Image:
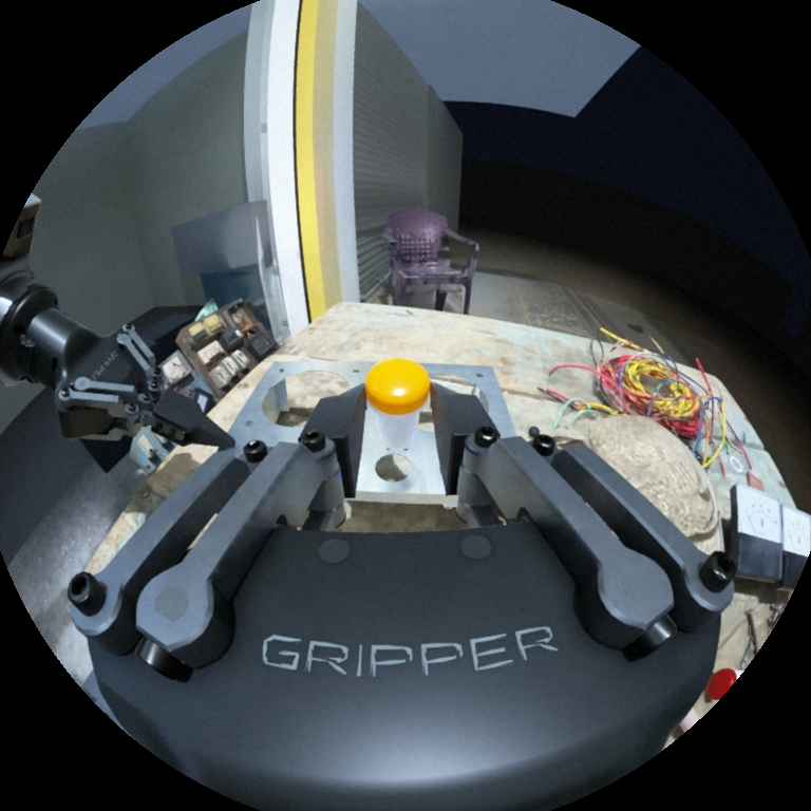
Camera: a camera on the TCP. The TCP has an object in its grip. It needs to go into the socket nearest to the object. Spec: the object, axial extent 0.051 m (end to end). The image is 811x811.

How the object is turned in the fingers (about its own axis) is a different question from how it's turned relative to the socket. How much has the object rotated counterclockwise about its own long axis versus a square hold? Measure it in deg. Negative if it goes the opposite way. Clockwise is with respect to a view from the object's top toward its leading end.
-3
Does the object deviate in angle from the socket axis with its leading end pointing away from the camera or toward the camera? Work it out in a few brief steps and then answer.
Leading end at (397, 443)
50 mm back along its center line: (397, 374)
If it were straight, that would be at (397, 363)
The difference has a component of 10.5 px toward the camera
At about 1.28 px/mm, that's 10.5 / 1.28 = 8.2 mm
Its top leans asin(8.2 / 50) = 9° that way, so its leading end points away from the camera
Answer: away
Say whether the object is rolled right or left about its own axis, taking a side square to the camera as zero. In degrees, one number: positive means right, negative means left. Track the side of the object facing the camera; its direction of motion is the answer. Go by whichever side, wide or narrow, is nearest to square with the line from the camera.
-2
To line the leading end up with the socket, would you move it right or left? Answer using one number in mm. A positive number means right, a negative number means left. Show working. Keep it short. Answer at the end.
Leading end at (397, 443), socket at (393, 467)
Gap along the axis ≈ 20.2 mm
Pushed straight in, it lands at (397, 466)
Its miss has a component of 4.4 px right
Scale that way ≈ 1.71 px/mm
Offset = 4.4 / 1.71 = 2.6 mm
Answer: -2.6
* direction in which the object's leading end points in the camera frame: [-0.02, 0.66, 0.76]
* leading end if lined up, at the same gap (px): (392, 443)
